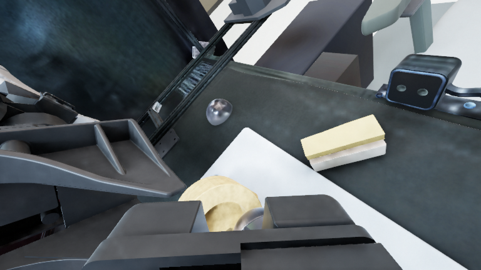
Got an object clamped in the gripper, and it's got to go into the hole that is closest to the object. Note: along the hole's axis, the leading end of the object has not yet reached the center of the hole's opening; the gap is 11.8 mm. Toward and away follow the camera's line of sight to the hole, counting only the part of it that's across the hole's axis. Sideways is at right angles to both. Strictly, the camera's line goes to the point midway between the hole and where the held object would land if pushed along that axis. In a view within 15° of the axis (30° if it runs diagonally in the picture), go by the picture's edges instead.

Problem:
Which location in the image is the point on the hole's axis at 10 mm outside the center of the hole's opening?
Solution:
(229, 235)
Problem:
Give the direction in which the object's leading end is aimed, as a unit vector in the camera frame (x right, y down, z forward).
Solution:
[-0.33, -0.26, 0.91]
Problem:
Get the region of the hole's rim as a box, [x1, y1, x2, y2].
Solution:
[196, 201, 250, 259]
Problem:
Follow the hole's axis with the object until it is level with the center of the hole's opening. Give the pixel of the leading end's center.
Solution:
(245, 214)
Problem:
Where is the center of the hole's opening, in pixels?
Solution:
(225, 230)
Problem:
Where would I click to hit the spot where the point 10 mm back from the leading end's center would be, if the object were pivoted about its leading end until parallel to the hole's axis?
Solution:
(257, 224)
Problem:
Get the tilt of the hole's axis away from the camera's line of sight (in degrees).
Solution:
35 deg
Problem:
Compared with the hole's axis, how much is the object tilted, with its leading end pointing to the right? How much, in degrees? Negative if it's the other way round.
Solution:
+14
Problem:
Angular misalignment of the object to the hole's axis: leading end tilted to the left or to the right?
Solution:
right
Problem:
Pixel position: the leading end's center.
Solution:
(251, 219)
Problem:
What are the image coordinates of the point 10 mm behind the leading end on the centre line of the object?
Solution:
(256, 227)
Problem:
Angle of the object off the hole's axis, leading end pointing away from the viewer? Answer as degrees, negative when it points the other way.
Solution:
-7
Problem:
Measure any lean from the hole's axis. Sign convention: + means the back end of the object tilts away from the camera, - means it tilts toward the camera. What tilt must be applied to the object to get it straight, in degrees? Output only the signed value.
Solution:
-7
